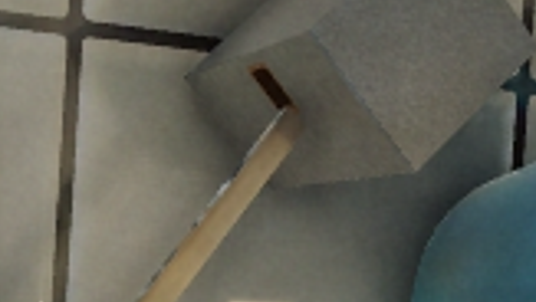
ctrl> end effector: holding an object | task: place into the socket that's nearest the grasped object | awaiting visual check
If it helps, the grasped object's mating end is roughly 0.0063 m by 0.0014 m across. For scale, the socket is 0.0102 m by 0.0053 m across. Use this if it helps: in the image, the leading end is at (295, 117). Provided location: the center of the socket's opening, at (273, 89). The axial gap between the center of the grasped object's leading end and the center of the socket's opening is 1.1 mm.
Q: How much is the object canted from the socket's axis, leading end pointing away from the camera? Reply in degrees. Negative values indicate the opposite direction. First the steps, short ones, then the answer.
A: Leading end at (295, 117)
30 mm back along its center line: (205, 234)
If it were straight, that would be at (187, 222)
The difference has a component of 2.4 px towards the camera
At about 2.06 px/mm, that's 2.4 / 2.06 = 1.2 mm
Its back end leans asin(1.2 / 30) = 2° that way, so its leading end points away from the camera
Answer: 2

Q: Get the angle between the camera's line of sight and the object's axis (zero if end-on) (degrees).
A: 59°

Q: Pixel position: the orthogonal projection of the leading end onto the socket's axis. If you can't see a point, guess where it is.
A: (269, 93)

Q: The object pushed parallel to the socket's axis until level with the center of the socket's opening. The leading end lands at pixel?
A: (299, 113)
